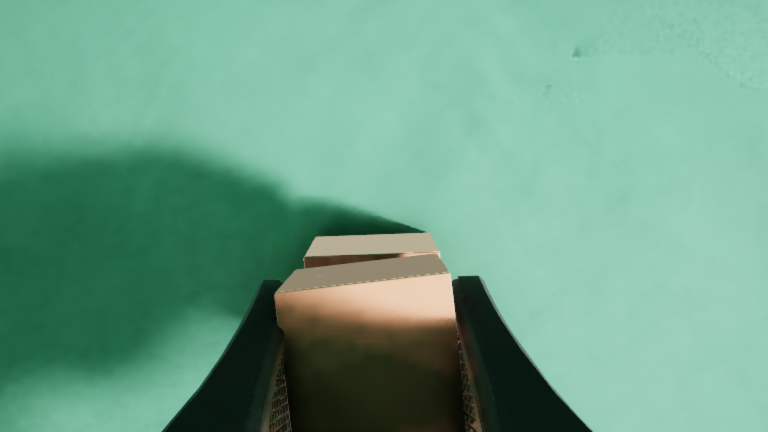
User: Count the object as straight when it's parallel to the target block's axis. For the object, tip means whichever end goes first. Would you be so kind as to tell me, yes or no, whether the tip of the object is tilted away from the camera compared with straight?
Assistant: Yes

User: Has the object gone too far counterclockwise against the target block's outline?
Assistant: Yes

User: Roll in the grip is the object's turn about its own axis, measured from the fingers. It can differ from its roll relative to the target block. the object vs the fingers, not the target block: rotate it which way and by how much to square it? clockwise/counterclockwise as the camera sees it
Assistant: clockwise, 5°

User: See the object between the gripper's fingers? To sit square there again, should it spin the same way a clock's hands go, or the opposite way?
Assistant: It should spin the same way as a clock's hands, by 5°.

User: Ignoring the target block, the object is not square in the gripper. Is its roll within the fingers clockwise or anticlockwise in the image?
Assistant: Anticlockwise
